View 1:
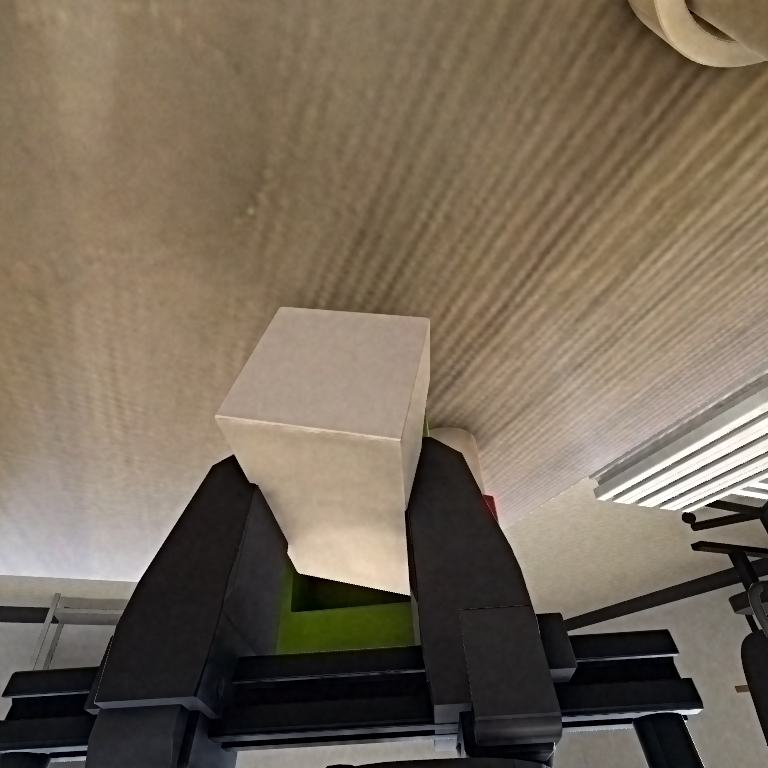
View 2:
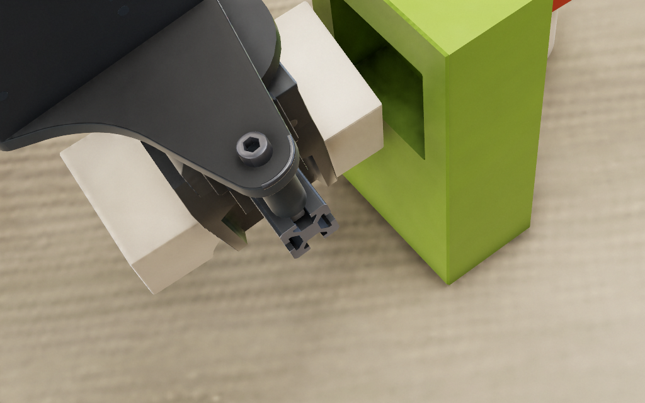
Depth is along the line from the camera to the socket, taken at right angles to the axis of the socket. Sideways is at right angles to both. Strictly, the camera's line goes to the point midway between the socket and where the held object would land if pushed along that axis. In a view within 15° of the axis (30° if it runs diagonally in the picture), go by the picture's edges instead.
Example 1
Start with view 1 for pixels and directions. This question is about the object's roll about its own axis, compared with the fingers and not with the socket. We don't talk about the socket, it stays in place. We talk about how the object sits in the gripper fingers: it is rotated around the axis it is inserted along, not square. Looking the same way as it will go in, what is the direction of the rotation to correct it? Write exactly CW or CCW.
CCW
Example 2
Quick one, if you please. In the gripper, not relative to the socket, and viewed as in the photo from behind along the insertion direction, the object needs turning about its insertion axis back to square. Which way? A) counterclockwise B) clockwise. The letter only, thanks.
A
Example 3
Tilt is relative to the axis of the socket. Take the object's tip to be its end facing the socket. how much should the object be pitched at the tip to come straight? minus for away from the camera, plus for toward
-3.2°
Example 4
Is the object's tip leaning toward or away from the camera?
It's leaning toward the camera.
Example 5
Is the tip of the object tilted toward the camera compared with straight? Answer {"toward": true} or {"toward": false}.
{"toward": true}
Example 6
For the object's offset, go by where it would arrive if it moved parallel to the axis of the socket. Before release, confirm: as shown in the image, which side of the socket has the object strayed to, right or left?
Right
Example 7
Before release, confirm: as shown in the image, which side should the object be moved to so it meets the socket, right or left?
Left
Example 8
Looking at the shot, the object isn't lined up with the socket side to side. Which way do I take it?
Left
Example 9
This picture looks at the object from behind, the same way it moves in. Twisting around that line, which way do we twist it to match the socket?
Counterclockwise.
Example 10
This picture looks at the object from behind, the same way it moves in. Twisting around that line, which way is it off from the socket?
Clockwise.
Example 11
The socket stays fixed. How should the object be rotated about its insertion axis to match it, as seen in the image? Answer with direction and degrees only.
counterclockwise 14.5 degrees
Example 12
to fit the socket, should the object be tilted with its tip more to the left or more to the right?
right
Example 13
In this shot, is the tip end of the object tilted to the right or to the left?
It's tilted to the left.
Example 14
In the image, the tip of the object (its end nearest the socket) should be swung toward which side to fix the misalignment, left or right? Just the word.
right
